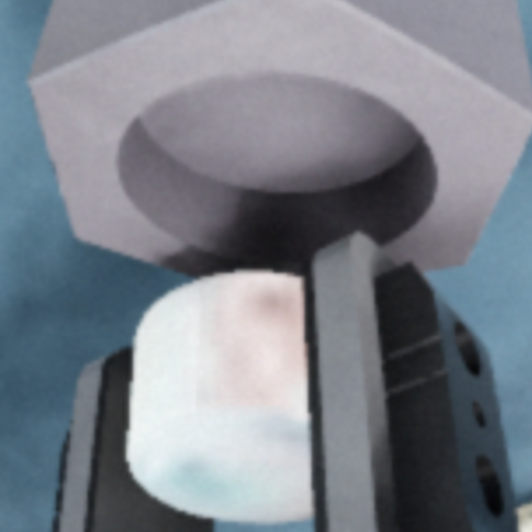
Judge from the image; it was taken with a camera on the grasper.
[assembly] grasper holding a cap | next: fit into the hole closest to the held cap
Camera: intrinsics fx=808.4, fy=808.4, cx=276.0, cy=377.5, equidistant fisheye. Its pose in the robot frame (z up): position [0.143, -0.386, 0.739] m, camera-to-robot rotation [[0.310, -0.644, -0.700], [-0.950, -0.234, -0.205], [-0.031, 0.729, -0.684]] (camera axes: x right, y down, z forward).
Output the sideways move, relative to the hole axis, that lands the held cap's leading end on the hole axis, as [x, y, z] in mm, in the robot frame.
[21.9, 4.6, 8.6]
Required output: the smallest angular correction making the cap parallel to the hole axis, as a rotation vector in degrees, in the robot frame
[1, -10, -1]
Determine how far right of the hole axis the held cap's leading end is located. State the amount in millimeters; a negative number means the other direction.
-1.0
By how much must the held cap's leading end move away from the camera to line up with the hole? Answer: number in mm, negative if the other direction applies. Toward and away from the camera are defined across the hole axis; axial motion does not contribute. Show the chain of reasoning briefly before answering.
Leading end at (257, 343), hole at (276, 182)
Gap along the axis ≈ 8.9 mm
Pushed straight in, it lands at (261, 284)
Its miss has a component of 101.7 px farther from the camera
Scale that way ≈ 4.25 px/mm
Offset = 101.7 / 4.25 = 23.9 mm
Answer: -23.9
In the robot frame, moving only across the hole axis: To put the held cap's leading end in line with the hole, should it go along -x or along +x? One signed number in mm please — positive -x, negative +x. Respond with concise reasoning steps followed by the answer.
Move right ≈ 1.0 mm, along [0.25, -0.97, 0.00]
Move farther from the camera ≈ -23.9 mm, along [-0.90, -0.24, -0.36]
x: 1.0 × 0.25 + -23.9 × -0.9 = 21.8 mm
Answer: -21.8
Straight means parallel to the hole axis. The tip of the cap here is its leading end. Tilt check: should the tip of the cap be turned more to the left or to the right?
right
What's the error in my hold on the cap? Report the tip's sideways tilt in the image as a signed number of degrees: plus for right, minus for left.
-2°
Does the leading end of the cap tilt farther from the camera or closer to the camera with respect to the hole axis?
Farther
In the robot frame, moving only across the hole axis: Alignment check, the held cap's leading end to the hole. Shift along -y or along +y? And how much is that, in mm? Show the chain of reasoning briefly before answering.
Move right ≈ 1.0 mm, along [0.25, -0.97, 0.00]
Move farther from the camera ≈ -23.9 mm, along [-0.90, -0.24, -0.36]
y: 1.0 × -0.97 + -23.9 × -0.24 = 4.8 mm
Answer: +y, 4.8 mm
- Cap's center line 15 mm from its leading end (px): (254, 444)
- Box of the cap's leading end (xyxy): [138, 265, 377, 404]
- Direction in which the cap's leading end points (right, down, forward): [0.01, -0.84, 0.54]
